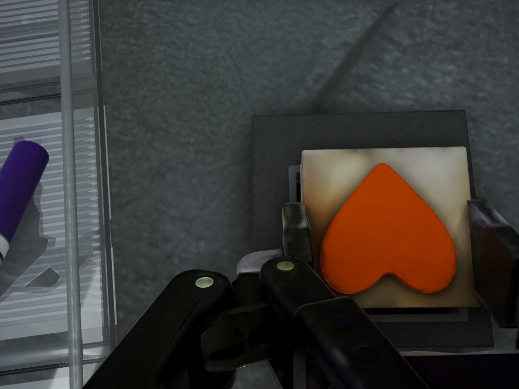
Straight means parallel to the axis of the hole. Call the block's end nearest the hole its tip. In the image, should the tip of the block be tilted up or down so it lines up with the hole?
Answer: down

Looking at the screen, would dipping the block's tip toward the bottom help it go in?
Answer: Yes

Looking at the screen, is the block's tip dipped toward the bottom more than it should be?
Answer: No

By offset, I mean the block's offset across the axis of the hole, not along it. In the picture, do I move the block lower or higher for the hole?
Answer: Move it lower in the picture.

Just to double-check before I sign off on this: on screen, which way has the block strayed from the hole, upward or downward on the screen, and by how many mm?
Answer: Upward, 0.7 mm

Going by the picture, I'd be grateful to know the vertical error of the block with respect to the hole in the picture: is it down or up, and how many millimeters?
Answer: Up, 0.7 mm
